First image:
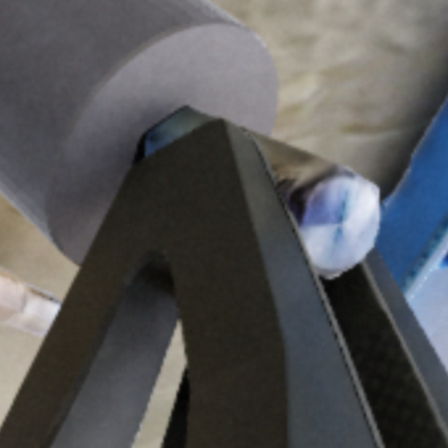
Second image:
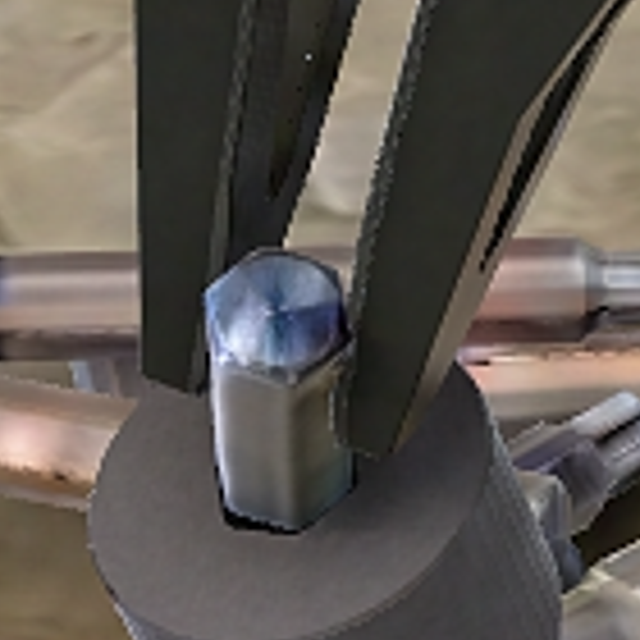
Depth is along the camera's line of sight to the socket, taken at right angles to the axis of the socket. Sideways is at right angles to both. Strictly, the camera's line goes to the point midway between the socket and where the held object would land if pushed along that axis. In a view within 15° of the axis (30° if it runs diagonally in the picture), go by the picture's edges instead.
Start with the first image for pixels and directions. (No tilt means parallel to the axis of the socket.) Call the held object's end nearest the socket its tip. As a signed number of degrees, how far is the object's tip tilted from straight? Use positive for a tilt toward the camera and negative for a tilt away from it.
-22°
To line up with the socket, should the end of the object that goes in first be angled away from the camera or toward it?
toward
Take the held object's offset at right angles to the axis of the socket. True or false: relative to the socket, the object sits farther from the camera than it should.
False
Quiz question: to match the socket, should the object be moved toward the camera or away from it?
Away from it
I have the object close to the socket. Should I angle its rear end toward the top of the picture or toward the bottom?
Bottom
